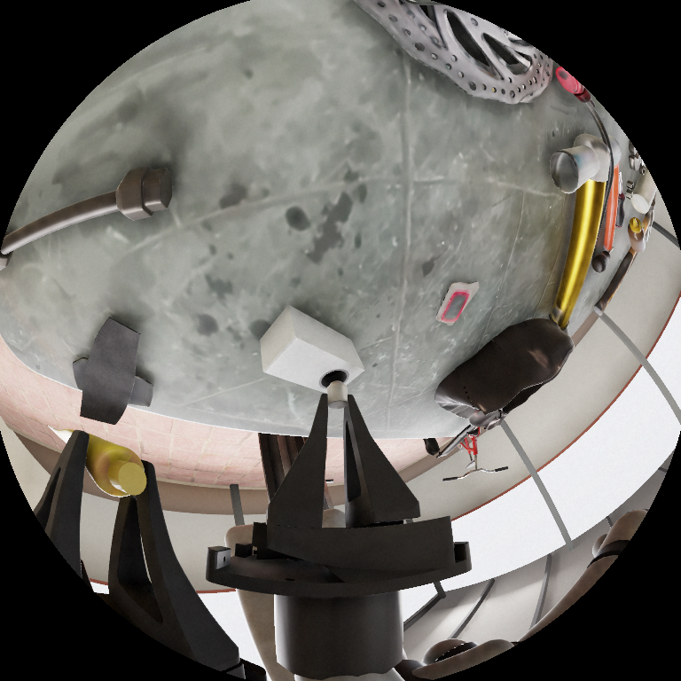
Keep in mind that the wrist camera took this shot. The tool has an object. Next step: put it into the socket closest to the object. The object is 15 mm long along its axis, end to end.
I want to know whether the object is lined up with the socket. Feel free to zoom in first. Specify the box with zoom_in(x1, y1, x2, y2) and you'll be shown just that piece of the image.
zoom_in(270, 340, 370, 440)
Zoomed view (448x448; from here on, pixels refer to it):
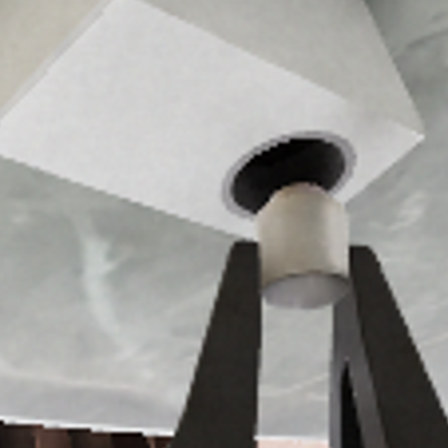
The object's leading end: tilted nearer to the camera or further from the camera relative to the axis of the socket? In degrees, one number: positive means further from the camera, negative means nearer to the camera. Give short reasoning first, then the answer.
If it were straight, the object would be seen about 56° from end-on
It's seen about 58° from end-on
Its tail end leans 58 - 56 = 2° further from the camera, so its leading end points nearer to the camera
Final answer: -2
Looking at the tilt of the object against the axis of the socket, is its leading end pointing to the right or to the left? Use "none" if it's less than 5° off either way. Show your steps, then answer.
Leading end at (298, 197)
10 mm back along its center line: (305, 262)
If it were straight, that would be at (320, 258)
The difference has a component of 15.8 px to the left
At about 7.72 px/mm, that's 15.8 / 7.72 = 2.0 mm
Its tail end leans asin(2.0 / 10) = 12° that way, so its leading end points to the right
Final answer: right
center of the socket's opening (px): (288, 178)
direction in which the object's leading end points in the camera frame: [-0.10, -0.74, 0.67]
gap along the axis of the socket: 3.9 mm
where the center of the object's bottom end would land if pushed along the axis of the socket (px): (290, 175)
